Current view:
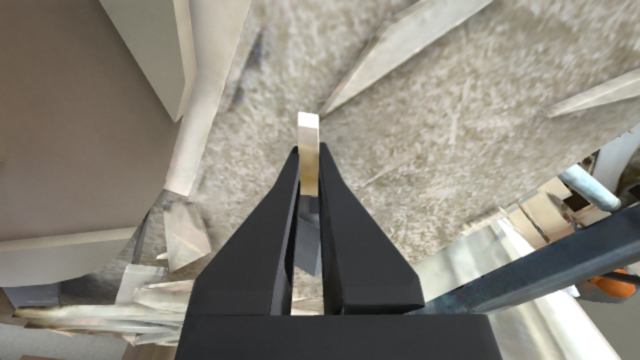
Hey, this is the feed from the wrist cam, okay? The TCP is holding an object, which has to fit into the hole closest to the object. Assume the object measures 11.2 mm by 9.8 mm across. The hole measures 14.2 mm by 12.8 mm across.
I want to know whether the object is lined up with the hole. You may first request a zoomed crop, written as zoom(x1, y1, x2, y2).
zoom(250, 100, 400, 250)
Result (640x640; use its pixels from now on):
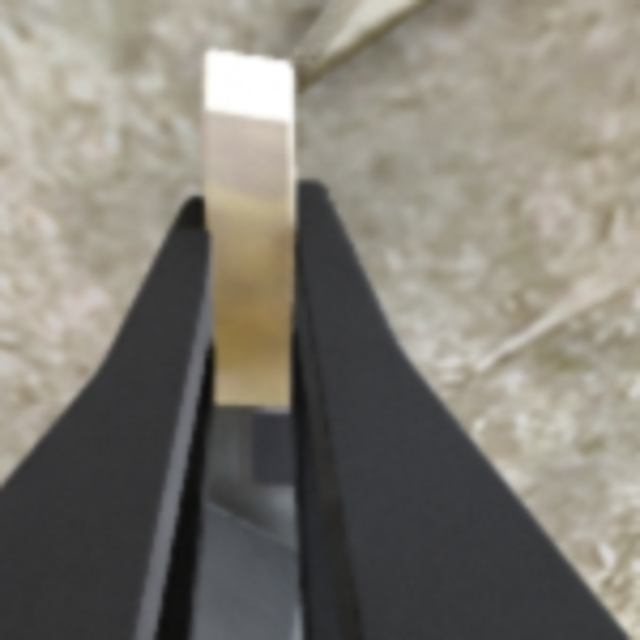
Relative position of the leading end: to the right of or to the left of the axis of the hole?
left
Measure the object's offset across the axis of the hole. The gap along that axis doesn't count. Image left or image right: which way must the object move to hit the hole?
Image right
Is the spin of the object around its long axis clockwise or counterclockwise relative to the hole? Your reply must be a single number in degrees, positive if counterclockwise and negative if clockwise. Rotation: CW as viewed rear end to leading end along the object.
0
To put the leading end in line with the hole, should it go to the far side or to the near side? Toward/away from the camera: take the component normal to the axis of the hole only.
near side
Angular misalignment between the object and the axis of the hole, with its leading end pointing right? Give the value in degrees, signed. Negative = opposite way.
+3
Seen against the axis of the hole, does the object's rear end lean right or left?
left
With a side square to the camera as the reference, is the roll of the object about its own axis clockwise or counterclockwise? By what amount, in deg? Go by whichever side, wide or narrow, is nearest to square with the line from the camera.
clockwise, 2°
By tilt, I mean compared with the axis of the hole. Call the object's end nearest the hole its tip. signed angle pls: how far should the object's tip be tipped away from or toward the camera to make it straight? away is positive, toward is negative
-7°
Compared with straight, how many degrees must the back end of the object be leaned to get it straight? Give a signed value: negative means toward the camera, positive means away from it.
+7°
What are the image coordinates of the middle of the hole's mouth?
(303, 449)
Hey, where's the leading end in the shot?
(255, 379)
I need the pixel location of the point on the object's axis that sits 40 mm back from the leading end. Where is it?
(250, 134)
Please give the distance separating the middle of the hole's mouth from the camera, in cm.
14.0 cm
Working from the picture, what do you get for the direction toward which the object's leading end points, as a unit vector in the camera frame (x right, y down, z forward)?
[-0.02, 0.65, 0.76]
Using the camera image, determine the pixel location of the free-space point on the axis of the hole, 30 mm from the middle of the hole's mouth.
(327, 273)
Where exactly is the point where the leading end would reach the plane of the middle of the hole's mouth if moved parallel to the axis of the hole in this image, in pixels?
(251, 423)
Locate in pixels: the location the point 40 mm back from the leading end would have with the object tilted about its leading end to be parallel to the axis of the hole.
(278, 108)
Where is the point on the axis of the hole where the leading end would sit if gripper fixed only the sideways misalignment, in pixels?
(308, 406)
